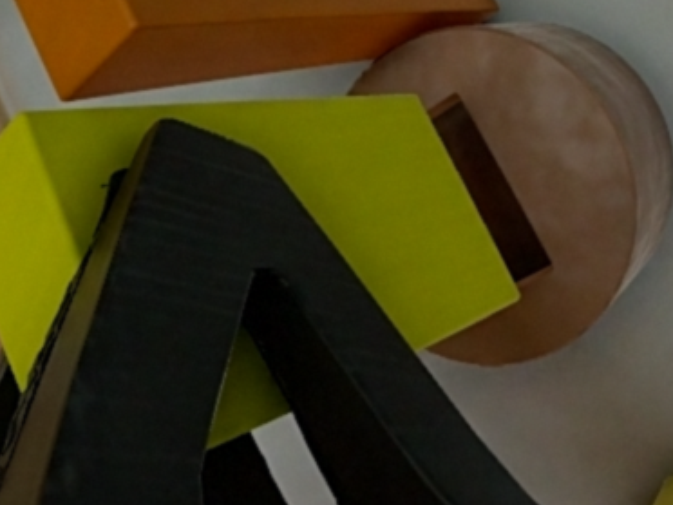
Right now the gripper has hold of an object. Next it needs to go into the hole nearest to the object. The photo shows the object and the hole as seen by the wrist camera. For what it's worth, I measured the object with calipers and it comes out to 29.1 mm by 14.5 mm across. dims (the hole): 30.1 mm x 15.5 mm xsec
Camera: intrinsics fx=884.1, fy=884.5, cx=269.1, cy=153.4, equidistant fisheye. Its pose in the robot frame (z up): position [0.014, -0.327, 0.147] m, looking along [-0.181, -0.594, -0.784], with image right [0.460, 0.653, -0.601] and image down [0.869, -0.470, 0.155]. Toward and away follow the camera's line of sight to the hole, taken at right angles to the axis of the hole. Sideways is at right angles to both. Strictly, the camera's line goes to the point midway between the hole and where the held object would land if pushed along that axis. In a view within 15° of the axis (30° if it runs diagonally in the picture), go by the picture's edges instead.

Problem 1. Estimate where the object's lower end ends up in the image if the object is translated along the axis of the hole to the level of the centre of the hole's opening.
(490,188)
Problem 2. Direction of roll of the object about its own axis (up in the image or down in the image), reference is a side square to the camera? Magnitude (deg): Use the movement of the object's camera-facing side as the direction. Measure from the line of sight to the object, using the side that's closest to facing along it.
Up, 14.0 deg
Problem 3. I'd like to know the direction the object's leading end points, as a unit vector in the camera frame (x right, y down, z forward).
[0.64, -0.07, 0.76]
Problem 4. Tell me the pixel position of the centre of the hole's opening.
(466,203)
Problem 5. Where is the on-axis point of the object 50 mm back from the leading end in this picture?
(127,295)
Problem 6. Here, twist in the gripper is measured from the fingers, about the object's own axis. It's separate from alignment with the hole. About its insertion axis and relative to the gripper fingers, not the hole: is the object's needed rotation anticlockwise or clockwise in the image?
anticlockwise
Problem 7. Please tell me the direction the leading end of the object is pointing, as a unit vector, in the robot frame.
[0.09, 0.00, -1.00]
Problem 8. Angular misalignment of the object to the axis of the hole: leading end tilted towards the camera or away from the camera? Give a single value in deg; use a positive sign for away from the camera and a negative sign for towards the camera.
-0.5
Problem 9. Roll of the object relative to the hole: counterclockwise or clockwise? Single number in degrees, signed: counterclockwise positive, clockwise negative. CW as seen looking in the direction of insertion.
+1.2
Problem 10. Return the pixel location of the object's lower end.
(427,218)
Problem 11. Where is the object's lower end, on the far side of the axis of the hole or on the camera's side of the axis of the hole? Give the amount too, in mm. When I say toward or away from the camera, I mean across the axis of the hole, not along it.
Camera's side, 4.7 mm
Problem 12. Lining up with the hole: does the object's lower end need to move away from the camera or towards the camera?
Away
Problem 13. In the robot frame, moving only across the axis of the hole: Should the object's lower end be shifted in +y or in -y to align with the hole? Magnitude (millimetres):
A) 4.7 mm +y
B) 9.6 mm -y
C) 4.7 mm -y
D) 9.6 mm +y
C
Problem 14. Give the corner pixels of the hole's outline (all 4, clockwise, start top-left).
(381,140), (456,90), (555,269), (473,310)
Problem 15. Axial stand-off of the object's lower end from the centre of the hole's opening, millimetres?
20.6 mm
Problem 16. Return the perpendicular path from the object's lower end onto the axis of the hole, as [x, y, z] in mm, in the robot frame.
[0.1, -4.7, 0.0]
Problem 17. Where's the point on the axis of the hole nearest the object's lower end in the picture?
(400,234)
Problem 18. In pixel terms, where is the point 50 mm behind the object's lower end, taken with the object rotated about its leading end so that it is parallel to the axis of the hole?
(151,345)
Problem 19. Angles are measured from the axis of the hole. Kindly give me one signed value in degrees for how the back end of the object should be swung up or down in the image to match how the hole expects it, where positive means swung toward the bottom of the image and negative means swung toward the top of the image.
+5.4°
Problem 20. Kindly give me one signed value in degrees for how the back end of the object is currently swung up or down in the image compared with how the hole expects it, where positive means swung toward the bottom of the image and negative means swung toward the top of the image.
-5.4°
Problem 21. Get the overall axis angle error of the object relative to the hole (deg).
5.4 deg
